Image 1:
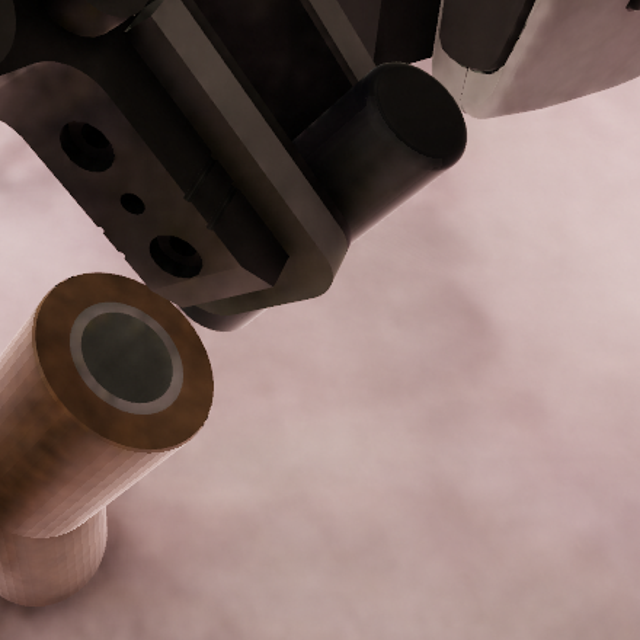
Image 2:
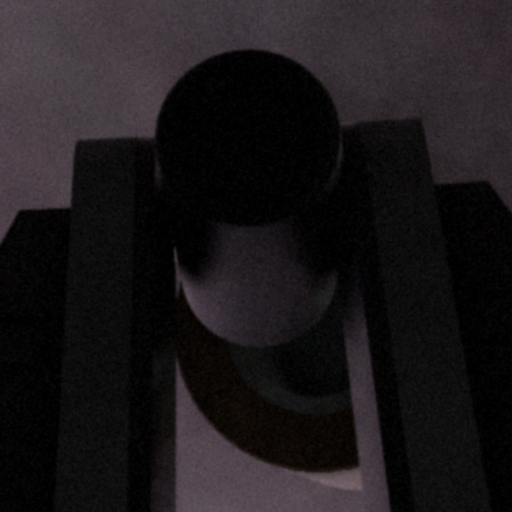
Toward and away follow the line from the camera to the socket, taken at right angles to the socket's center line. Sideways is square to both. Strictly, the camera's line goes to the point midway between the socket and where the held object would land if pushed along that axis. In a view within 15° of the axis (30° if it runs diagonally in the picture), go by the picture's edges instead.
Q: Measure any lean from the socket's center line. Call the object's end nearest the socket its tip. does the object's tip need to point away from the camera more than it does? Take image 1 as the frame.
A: no

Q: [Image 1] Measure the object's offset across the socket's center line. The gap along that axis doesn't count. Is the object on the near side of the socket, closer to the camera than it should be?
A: No

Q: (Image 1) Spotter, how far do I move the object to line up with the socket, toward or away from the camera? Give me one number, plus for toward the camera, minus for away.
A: +3 mm

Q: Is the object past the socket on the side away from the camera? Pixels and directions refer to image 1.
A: Yes

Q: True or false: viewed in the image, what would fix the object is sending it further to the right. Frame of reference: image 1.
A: False

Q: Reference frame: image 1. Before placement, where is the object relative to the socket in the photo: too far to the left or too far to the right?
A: It's too far to the right.
